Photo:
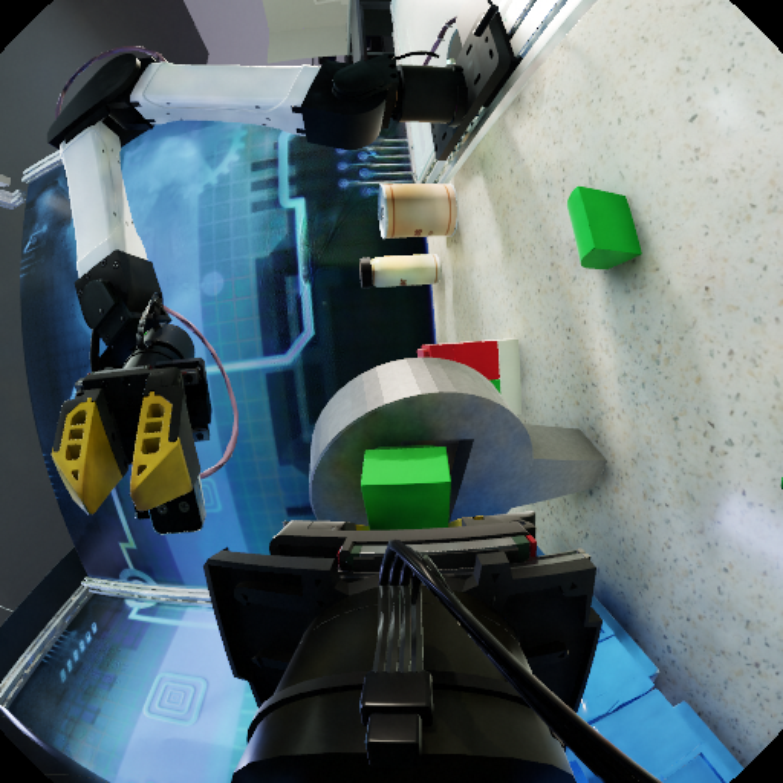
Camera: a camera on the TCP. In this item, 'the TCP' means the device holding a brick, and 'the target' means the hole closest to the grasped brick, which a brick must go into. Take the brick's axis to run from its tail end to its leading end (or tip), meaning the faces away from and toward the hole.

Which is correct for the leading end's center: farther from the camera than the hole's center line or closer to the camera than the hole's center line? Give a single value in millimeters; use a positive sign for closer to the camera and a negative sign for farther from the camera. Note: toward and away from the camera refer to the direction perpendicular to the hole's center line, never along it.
7
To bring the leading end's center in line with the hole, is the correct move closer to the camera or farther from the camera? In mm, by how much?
Farther, 7 mm
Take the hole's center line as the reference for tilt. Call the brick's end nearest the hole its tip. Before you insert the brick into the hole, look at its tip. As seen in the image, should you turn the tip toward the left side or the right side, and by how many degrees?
The left side, 10 degrees
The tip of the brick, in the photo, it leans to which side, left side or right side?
right
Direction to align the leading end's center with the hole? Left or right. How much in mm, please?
Right, 8 mm
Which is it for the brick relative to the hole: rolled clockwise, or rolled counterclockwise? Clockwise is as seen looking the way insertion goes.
Counterclockwise
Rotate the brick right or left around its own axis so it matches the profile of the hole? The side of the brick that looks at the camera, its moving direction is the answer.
Right
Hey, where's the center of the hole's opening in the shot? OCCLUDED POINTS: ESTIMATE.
[427, 493]
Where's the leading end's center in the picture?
[408, 493]
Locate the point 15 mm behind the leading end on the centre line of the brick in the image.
[409, 519]
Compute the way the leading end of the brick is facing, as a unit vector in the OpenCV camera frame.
[0.02, -0.53, 0.85]
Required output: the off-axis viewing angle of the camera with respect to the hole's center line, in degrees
48 degrees
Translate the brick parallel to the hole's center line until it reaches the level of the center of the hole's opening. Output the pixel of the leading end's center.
[407, 488]
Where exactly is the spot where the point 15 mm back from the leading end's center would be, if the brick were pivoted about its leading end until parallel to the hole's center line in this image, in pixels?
[415, 518]
